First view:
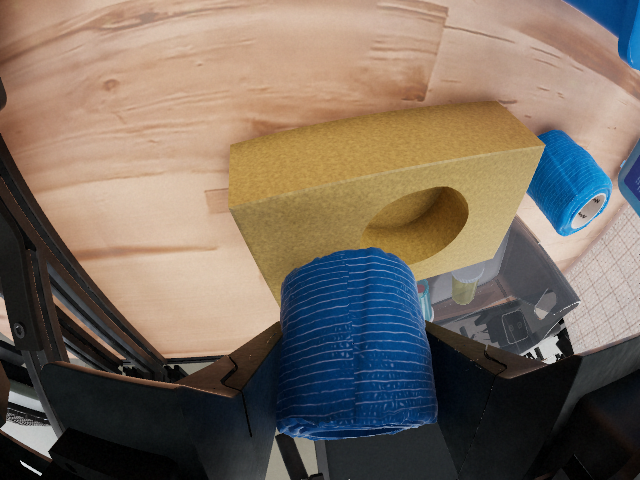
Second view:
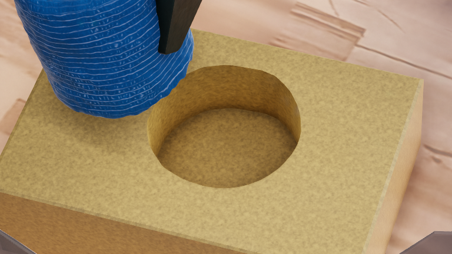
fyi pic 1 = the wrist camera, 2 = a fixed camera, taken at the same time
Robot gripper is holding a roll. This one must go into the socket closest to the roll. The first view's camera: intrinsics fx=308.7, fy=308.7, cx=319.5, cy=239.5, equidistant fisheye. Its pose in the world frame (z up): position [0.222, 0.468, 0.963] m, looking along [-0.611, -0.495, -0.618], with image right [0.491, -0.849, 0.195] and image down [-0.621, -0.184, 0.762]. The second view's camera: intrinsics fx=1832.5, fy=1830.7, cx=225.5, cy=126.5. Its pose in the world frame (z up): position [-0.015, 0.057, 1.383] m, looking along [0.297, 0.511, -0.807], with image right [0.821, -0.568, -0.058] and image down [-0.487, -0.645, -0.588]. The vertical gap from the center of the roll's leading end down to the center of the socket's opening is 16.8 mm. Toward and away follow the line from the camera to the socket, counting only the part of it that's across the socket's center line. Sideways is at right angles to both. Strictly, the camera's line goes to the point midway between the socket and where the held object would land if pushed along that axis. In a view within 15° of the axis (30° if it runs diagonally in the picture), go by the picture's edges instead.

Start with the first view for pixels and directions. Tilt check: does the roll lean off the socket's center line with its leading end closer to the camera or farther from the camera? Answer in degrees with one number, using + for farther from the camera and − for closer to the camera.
+5
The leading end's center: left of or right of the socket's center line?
Left
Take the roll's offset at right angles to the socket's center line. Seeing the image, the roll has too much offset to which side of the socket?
The left
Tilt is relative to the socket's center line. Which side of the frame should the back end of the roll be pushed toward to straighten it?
Right
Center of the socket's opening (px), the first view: (416,232)
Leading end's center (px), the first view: (347,283)
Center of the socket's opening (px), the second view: (224,124)
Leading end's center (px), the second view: (123,66)
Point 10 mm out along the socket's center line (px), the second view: (222,106)
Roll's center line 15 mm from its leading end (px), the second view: (112,35)
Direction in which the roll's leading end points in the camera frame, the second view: [0.21, 0.65, 0.73]
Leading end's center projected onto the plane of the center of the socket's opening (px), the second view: (129,97)
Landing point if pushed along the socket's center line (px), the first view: (337,248)
